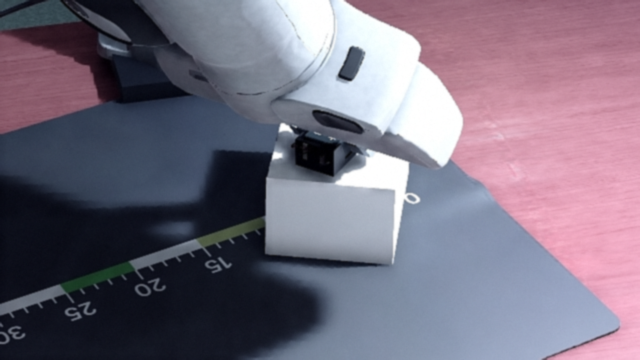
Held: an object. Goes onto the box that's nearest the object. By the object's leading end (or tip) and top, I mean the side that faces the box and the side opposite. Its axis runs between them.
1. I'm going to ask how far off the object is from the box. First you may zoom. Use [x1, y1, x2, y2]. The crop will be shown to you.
[180, 40, 450, 310]
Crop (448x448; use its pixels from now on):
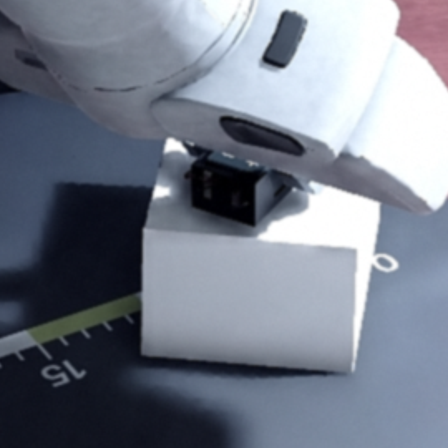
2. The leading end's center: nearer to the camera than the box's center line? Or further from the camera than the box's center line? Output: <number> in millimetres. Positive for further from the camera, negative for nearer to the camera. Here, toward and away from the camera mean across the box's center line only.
-18
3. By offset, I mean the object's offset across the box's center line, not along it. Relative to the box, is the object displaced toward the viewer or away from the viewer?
Toward the viewer
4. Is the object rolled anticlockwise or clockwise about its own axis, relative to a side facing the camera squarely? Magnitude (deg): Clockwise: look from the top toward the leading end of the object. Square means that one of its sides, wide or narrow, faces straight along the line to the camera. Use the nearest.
29° clockwise
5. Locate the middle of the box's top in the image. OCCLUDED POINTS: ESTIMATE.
[266, 160]
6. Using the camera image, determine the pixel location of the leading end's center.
[257, 183]
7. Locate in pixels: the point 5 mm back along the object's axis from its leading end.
[257, 172]
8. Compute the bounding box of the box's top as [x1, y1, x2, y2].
[141, 79, 385, 247]
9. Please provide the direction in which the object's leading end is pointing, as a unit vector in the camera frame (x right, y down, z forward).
[0.00, 0.82, 0.57]
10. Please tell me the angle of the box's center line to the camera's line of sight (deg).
55
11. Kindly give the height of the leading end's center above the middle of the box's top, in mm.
2
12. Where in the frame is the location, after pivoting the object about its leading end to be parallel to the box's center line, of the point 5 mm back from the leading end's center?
[257, 172]
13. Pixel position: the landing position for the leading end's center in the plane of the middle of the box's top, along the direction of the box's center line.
[257, 187]
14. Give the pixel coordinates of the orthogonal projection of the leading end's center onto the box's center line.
[266, 157]
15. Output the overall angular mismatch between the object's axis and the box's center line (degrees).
1
